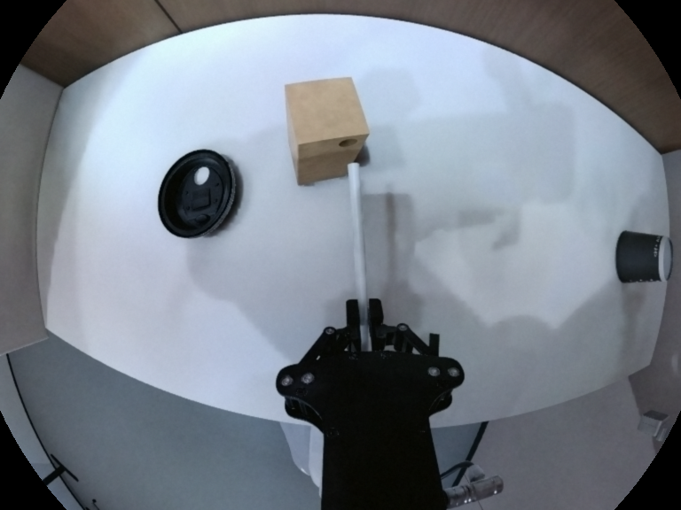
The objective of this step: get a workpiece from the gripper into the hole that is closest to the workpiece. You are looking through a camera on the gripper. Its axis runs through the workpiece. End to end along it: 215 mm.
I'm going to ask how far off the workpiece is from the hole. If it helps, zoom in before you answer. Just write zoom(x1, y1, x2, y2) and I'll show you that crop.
zoom(320, 130, 420, 230)
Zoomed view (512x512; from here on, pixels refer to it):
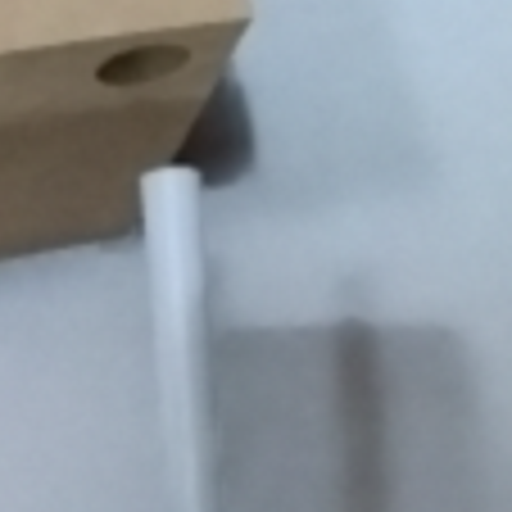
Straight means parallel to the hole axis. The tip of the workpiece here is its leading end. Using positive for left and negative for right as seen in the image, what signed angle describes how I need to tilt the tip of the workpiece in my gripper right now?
11°
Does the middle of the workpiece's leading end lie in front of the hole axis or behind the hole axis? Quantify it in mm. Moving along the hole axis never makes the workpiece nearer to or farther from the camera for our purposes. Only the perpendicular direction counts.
Behind, 6 mm
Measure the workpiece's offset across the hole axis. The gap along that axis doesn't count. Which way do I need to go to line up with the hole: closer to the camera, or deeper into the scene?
Closer to the camera.
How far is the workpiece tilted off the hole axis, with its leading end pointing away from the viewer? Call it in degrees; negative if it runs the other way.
-3
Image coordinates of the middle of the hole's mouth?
x=142, y=65
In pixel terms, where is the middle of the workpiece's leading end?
x=170, y=175
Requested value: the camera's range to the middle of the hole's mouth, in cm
17.1 cm
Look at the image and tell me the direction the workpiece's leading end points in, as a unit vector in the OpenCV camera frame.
[-0.06, -0.99, -0.10]
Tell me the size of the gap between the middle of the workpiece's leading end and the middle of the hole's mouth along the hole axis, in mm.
13 mm
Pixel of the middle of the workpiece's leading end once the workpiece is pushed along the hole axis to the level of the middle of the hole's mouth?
x=145, y=83
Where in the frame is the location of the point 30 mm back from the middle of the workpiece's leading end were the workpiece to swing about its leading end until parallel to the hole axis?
x=228, y=397
